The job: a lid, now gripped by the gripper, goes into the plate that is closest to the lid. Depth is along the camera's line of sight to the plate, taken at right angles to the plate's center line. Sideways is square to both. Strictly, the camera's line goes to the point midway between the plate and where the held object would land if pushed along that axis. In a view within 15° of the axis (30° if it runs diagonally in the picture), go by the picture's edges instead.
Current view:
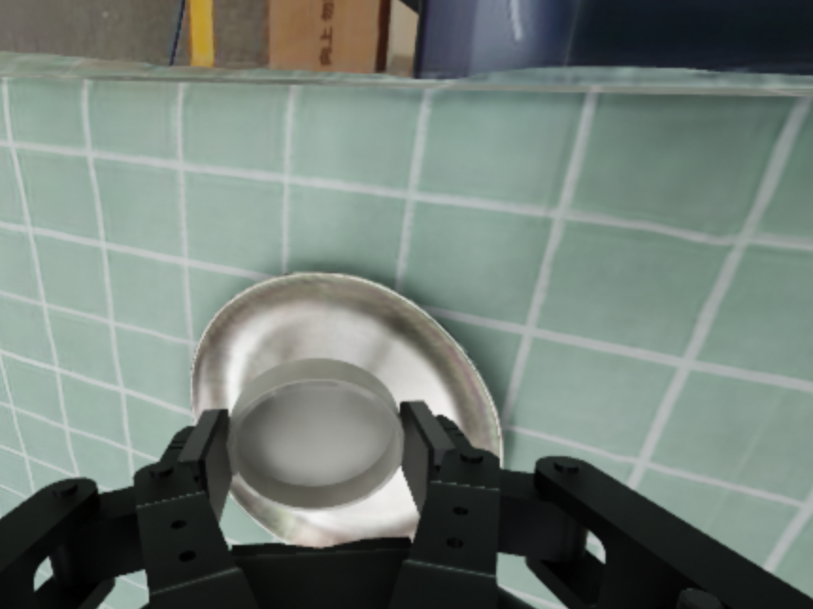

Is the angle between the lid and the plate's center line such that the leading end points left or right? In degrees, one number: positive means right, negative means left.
-28
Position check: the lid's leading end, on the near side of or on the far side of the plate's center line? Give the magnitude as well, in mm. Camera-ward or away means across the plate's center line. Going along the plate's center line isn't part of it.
32.6 mm to the near side
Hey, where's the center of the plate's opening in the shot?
[327, 434]
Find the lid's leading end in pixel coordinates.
[315, 427]
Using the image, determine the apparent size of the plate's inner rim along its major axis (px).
326
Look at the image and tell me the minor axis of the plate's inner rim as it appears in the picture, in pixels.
257
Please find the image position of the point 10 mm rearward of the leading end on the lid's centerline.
[316, 449]
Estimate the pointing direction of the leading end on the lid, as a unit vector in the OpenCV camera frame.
[-0.05, -0.59, 0.81]
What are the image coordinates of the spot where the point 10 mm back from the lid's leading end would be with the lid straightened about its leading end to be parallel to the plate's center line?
[301, 443]
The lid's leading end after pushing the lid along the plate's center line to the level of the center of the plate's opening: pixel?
[361, 375]
